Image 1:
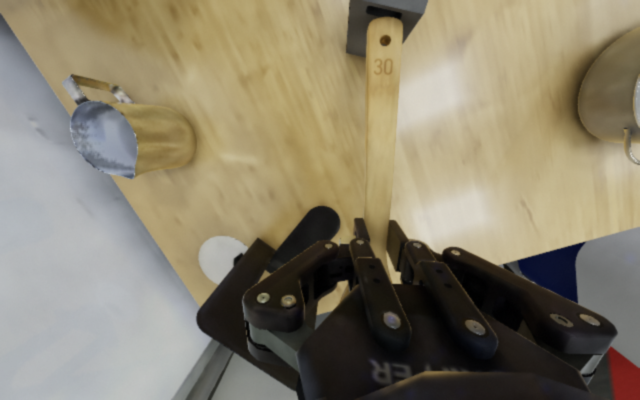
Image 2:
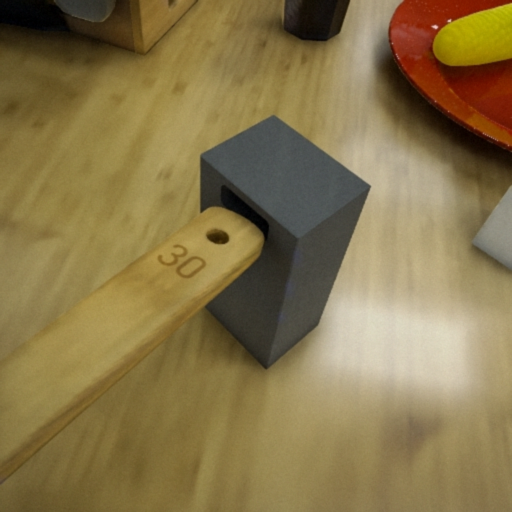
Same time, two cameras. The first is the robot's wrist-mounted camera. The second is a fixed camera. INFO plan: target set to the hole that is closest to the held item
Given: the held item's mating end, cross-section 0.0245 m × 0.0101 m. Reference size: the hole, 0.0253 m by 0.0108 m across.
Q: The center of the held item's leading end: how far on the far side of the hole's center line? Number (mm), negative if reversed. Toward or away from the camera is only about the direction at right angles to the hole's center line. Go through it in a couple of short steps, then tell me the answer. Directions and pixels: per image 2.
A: Image 2: leading end at (242, 224), hole at (243, 212)
Image 1: leading end at (384, 20), hole at (383, 13)
Let g be the gap along the axis, d the offset away from image 2's camera, and s the offset downward in image 2
s ≈ 3.5 mm
In image 2 it looks 2.7 mm out along the axis: 0.87 g + 0.49 d - 0.01 s = 2.7
In image 1 it looks 2.1 mm across the axis (right is positive): -0.55 d + 0.83 s = 2.1
Solving: g = 2.3 mm, d = 1.5 mm
=> 1.5

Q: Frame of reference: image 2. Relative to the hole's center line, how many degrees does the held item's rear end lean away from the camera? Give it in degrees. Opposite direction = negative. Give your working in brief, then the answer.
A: If it were straight, the held item would be seen about 62° from end-on
It's seen about 45° from end-on
Its rear end leans 62 - 45 = 17° toward the camera, so its leading end points away from the camera
=> -17

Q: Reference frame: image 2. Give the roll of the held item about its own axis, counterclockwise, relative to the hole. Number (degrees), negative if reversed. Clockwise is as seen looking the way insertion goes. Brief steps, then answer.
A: Across its leading end, its midline runs from (225, 214) to (260, 235)
Matched to the hole, that would run from (225, 214) to (260, 235)
So it's rolled about 0°
=> 0
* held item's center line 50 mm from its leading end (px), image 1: (381, 91)
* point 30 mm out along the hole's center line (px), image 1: (371, 61)
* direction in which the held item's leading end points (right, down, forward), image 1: [0.03, -1.00, -0.08]
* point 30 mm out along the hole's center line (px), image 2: (177, 255)
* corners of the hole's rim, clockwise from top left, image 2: (221, 182), (269, 223), (266, 243), (220, 202)
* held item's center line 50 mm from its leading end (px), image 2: (150, 300)
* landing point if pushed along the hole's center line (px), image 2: (247, 221)
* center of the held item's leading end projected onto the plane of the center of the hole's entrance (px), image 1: (385, 16)
